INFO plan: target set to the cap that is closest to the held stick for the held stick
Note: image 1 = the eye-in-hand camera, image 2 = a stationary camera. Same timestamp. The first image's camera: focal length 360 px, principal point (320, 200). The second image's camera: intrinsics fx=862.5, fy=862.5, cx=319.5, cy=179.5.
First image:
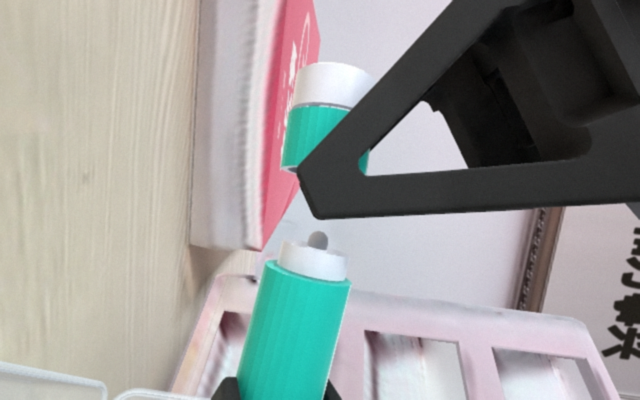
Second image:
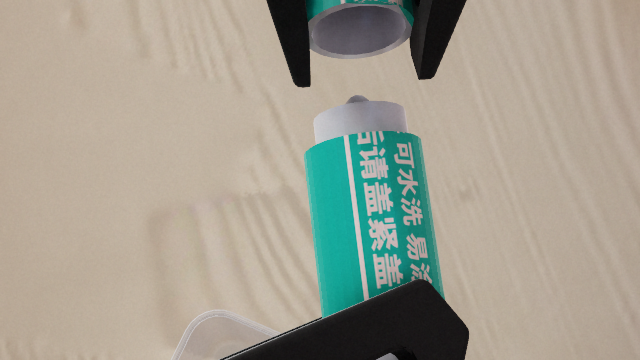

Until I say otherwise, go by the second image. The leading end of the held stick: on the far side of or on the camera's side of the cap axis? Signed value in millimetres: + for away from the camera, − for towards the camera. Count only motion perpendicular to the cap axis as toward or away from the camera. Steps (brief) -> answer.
The second image: leading end at (356, 95), cap at (358, 31)
The first image: leading end at (320, 231), cap at (323, 174)
Let g be the gap along the axis, d the offset away from the second image's camera, and s the offset to the right in the second image
s ≈ -2.1 mm
In the second image it looks 13.6 mm out along the axis: 0.87 g + 0.5 d = 13.6
In the first image it looks 1.5 mm across the axis (right is positive): -1.0 d + 0.08 s = 1.5
Solving: g = 16.6 mm, d = -1.7 mm
Final answer: -1.7

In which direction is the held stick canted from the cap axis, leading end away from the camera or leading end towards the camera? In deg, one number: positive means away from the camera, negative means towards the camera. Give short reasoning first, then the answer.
If it were straight, the held stick would be seen about 64° from end-on
It's seen about 71° from end-on
Its rear end leans 71 - 64 = 7° away from the camera, so its leading end points towards the camera
Final answer: -7

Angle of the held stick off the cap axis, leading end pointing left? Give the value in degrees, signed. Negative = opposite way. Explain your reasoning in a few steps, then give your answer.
Leading end at (356, 95)
30 mm back along its center line: (374, 232)
If it were straight, that would be at (370, 229)
The difference has a component of 3.0 px right
At about 4.89 px/mm, that's 3.0 / 4.89 = 0.6 mm
Its rear end leans asin(0.6 / 30) = 1° that way, so its leading end points left
Final answer: 1
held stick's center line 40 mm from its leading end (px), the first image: (285, 368)
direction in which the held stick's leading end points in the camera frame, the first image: [0.25, -0.97, 0.03]
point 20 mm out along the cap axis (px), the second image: (368, 112)
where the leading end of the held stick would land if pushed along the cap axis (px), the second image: (349, 28)
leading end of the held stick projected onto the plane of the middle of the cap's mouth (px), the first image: (328, 173)

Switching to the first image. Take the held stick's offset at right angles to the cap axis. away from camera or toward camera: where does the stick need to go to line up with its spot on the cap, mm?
away from camera, 2.2 mm

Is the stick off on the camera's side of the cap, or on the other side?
the camera's side
